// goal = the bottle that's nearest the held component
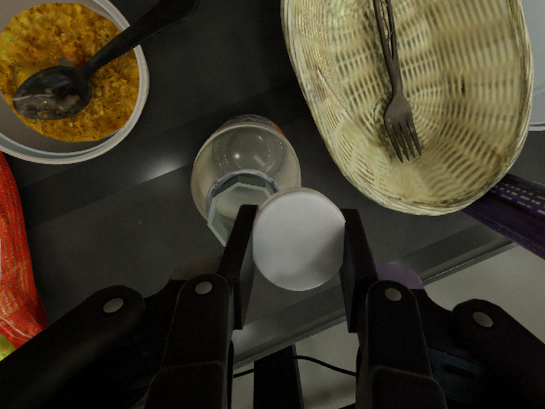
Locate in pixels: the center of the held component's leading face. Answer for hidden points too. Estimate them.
[297, 231]

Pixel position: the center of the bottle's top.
[244, 217]

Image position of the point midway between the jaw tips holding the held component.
[299, 227]

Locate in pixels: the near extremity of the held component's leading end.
[294, 186]

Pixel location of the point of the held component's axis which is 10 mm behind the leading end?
[299, 237]

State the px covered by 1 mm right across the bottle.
2.6

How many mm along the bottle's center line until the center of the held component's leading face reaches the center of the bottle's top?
6.9 mm

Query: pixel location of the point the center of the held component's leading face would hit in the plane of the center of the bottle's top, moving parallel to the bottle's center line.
[295, 224]

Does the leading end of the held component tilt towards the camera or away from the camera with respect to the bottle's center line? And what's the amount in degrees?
Away, 13.3°

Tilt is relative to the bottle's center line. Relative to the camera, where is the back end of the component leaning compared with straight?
Toward the camera

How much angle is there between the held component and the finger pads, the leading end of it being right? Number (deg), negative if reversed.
-3.3

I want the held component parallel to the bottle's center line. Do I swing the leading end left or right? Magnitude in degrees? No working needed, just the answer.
Left, 2.5°

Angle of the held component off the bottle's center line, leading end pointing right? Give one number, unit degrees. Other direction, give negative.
2.5

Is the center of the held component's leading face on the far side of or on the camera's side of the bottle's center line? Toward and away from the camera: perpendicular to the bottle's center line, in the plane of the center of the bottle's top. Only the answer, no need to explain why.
Far side

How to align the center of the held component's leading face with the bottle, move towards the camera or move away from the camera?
Towards
